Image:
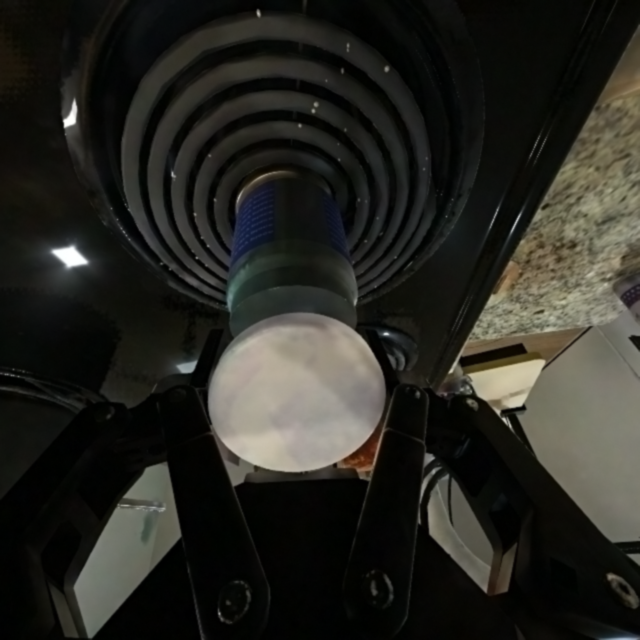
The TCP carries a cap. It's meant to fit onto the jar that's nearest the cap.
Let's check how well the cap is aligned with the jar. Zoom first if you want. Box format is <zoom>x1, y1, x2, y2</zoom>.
<zoom>170, 210, 440, 480</zoom>
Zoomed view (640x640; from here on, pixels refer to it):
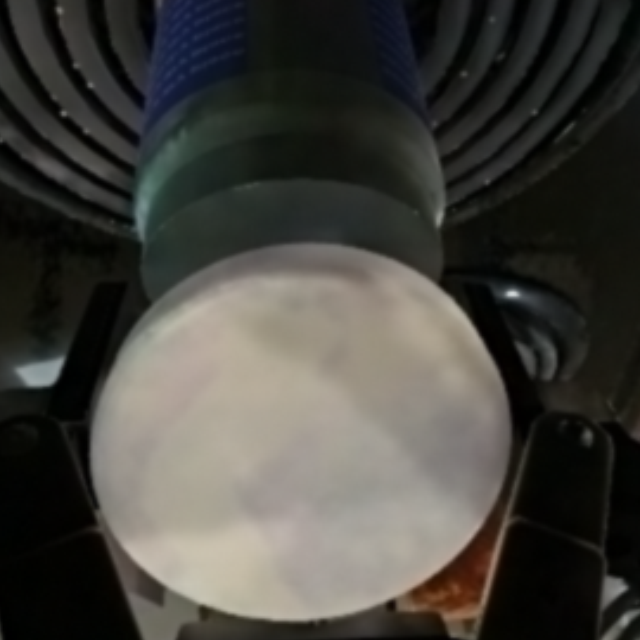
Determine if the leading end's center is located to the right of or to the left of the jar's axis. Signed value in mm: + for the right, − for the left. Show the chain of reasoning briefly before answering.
Leading end at [303, 424], jar at [295, 281]
Gap along the axis ≈ 29.8 mm
Pushed straight on, it lands at [297, 280]
Its miss has a component of 2.8 px to the right
Scale that way ≈ 5.11 px/mm
Offset = 2.8 / 5.11 = 0.5 mm
=> 0.5
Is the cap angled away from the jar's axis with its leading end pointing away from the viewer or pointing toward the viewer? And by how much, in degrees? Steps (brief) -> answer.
If it were straight, the cap would be seen about 67° from end-on
It's seen about 34° from end-on
Its rear end leans 67 - 34 = 33° toward the viewer, so its leading end points away from the viewer
=> Away, 33°
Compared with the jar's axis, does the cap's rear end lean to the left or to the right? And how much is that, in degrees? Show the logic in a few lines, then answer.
Leading end at [303, 424]
10 mm back along its center line: [304, 460]
If it were straight, that would be at [306, 482]
The difference has a component of 0.7 px to the left
At about 6.29 px/mm, that's 0.7 / 6.29 = 0.1 mm
Its rear end leans asin(0.1 / 10) = 1° that way, so its leading end points to the right
=> Left, 1°
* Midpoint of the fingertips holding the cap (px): [300, 303]
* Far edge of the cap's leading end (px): [308, 575]
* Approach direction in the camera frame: [-0.08, -0.80, 0.59]
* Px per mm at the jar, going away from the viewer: 2.9
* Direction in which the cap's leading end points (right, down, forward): [-0.08, -0.35, 0.93]
